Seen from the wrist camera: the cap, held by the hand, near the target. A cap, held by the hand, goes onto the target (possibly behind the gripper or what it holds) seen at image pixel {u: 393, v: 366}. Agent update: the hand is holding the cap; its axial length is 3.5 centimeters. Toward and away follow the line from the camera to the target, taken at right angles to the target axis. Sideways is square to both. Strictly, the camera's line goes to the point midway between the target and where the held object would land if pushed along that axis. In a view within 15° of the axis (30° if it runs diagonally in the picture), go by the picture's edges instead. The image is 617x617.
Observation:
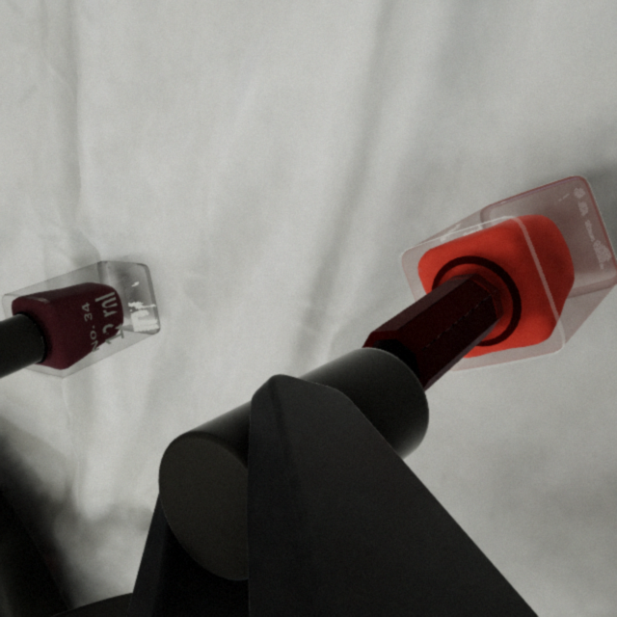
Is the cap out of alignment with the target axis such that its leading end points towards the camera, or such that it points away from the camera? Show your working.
Leading end at x=376, y=403
30 mm back along its center line: x=239, y=490
If it were straight, that would be at x=242, y=516
The difference has a component of 12.3 px towards the camera
At about 5.4 px/mm, that's 12.3 / 5.4 = 2.3 mm
Its back end leans asin(2.3 / 30) = 4° that way, so its leading end points away from the camera
=> Away
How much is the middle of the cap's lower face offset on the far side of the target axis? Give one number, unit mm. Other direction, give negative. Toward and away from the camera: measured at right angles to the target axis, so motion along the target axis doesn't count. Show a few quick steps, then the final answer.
Leading end at x=376, y=403, target at x=393, y=366
Gap along the axis ≈ 12.2 mm
Pushed straight on, it lands at x=416, y=370
Its miss has a component of 15.3 px towards the camera
Scale that way ≈ 5.03 px/mm
Offset = 15.3 / 5.03 = 3.0 mm
=> -3.0
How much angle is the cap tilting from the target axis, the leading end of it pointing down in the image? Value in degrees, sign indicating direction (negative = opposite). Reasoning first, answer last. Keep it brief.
Leading end at x=376, y=403
30 mm back along its center line: x=239, y=490
If it were straight, that would be at x=242, y=516
The difference has a component of 22.0 px up in the image
At about 9.06 px/mm, that's 22.0 / 9.06 = 2.4 mm
Its back end leans asin(2.4 / 30) = 5° that way, so its leading end points down in the image
=> +5
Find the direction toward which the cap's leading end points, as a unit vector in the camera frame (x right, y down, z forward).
[0.58, -0.22, 0.78]
